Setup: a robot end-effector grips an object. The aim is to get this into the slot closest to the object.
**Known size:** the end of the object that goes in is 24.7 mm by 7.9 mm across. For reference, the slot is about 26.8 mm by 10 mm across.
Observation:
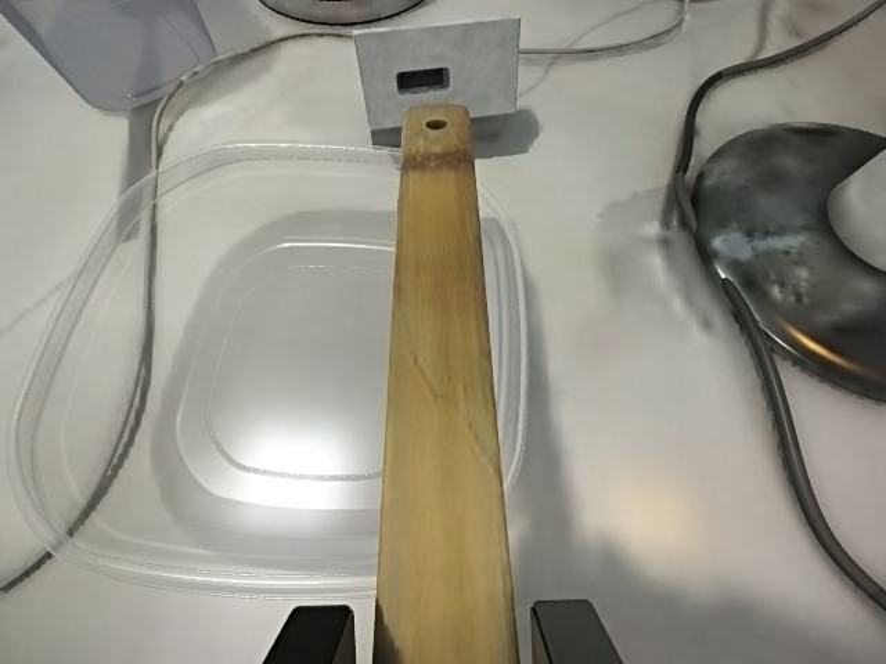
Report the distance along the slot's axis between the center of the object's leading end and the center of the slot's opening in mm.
Unclear from nearly end-on: roughly 49 to 73 mm. A side view would settle it.
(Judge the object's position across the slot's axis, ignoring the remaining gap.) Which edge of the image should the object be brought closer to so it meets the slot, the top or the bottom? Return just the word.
top
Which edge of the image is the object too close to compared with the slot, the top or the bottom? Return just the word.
bottom
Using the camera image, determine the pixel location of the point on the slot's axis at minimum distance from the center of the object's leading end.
(445, 105)
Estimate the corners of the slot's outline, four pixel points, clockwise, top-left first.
(395, 72), (449, 66), (450, 90), (398, 96)
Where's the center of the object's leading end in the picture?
(436, 112)
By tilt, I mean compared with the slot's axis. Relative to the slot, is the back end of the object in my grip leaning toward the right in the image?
No
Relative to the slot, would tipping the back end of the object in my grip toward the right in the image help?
Yes
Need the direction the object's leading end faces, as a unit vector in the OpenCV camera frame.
[-0.02, -0.80, 0.60]
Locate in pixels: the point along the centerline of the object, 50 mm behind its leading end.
(437, 184)
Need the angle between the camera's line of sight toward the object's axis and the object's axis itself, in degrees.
23.2 degrees
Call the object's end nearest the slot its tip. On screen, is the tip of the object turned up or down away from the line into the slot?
up
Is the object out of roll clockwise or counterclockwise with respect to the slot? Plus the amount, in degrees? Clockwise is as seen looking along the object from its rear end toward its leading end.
clockwise, 0.9 degrees
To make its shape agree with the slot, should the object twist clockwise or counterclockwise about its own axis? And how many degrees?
counterclockwise, 0.9 degrees
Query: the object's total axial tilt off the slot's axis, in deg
15.3 degrees
